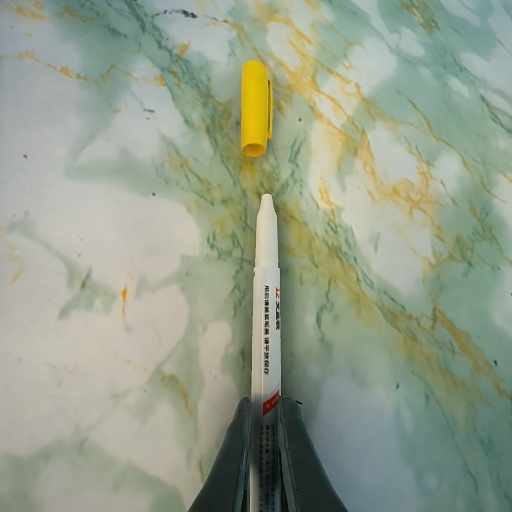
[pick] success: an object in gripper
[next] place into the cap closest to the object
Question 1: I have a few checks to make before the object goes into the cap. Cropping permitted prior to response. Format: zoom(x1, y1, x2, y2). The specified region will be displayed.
zoom(170, 80, 350, 260)
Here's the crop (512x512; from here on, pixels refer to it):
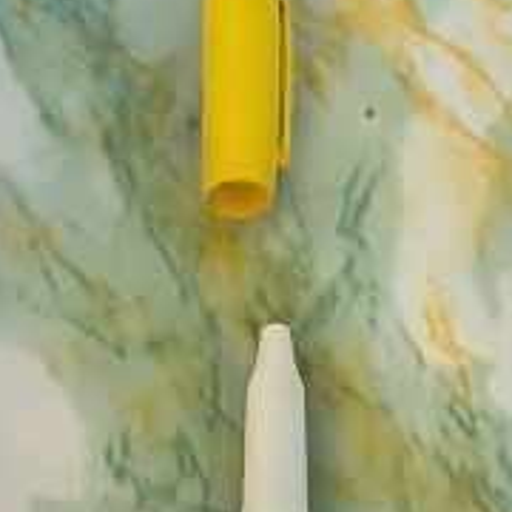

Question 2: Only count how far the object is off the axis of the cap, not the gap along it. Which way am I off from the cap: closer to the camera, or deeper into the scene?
Closer to the camera.

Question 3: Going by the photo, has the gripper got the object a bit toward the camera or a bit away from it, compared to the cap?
A bit toward the camera, 1.7 mm.
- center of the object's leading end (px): (275, 314)
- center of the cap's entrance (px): (239, 200)
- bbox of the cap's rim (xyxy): [208, 181, 269, 218]
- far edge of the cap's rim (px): (239, 218)
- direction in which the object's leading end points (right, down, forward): [0.01, -0.98, 0.21]
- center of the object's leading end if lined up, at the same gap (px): (237, 319)
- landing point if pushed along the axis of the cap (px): (276, 193)
